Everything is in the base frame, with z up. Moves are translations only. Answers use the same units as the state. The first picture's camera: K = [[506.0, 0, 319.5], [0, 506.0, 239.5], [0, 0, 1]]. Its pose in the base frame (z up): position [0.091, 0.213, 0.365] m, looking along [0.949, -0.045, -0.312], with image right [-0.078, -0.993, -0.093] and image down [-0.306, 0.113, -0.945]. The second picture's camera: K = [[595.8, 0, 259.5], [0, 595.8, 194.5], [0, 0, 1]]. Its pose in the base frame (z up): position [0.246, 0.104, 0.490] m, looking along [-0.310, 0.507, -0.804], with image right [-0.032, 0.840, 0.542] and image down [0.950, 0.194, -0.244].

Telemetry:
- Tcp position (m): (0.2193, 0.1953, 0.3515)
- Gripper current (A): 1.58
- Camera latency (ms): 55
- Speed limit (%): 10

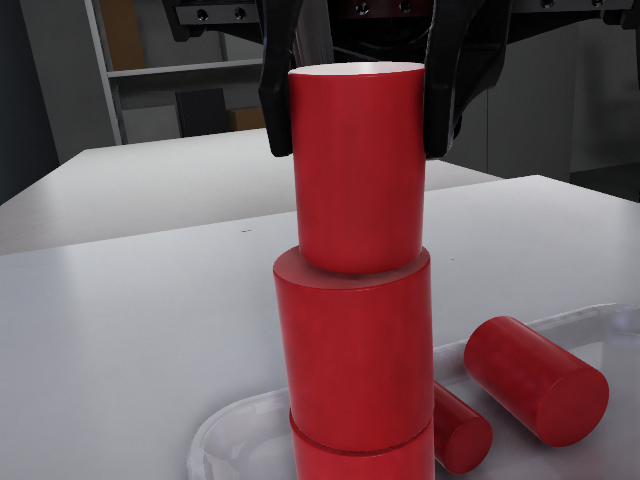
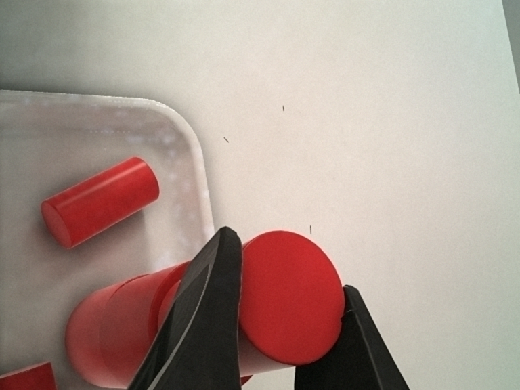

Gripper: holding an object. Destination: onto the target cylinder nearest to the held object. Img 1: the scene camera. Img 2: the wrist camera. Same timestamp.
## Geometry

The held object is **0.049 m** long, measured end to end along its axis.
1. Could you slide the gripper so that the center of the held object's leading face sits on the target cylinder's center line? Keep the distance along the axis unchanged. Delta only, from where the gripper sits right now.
(-0.0008, 0.0030, 0.0000)
